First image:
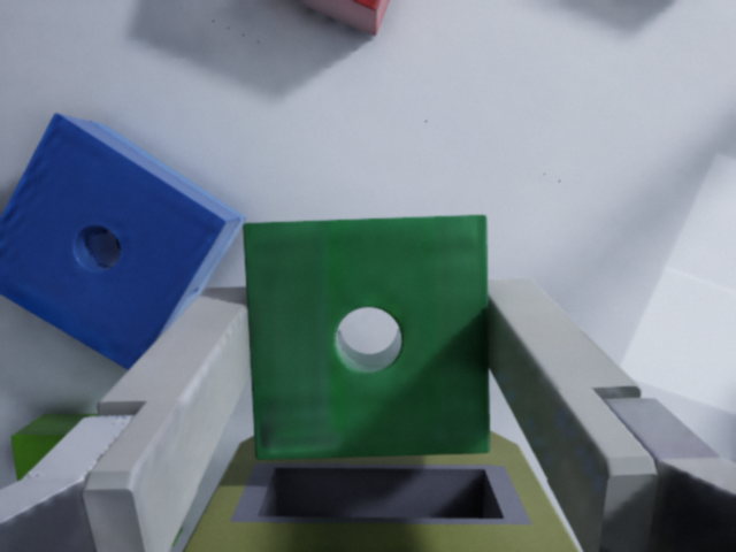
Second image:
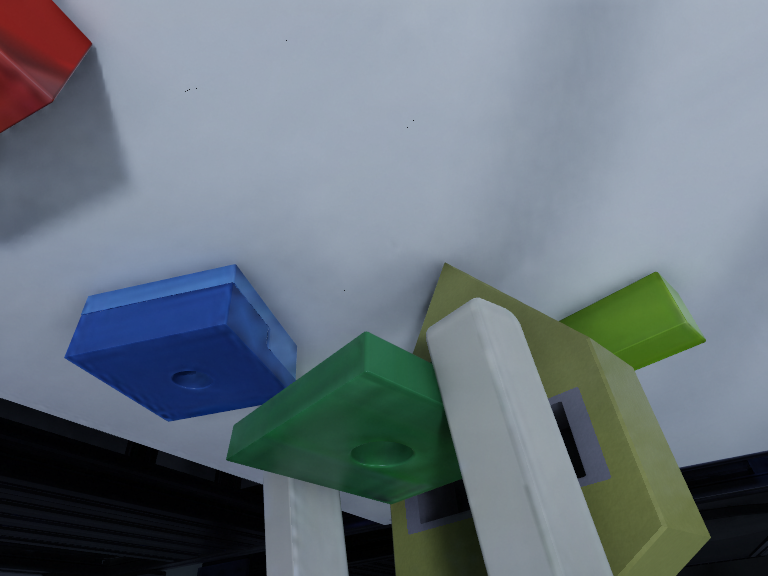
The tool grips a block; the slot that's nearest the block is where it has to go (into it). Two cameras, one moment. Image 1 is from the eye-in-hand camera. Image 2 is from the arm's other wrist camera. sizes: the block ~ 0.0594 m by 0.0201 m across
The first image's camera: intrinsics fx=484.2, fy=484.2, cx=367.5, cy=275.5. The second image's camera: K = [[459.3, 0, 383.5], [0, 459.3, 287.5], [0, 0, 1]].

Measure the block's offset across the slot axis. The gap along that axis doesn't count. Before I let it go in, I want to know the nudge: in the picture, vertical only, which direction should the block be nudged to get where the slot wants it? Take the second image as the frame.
Down
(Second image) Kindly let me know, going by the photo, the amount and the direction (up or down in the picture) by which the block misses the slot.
Up, 2.9 mm
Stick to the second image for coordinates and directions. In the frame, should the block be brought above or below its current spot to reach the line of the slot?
Below
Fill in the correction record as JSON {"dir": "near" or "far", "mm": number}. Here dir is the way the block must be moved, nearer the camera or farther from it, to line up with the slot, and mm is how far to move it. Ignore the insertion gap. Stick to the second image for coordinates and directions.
{"dir": "near", "mm": 3.9}
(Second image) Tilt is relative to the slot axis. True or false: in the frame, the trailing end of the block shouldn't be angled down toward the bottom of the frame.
False
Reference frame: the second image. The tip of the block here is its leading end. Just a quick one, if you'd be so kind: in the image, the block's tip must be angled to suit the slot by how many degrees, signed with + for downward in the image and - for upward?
-3°
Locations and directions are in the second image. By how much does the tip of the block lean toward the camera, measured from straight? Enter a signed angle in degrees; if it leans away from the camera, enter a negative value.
4°
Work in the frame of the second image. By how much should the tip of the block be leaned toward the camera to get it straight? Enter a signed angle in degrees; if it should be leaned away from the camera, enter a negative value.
-4°
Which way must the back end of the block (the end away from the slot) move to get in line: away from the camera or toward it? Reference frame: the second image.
Toward it
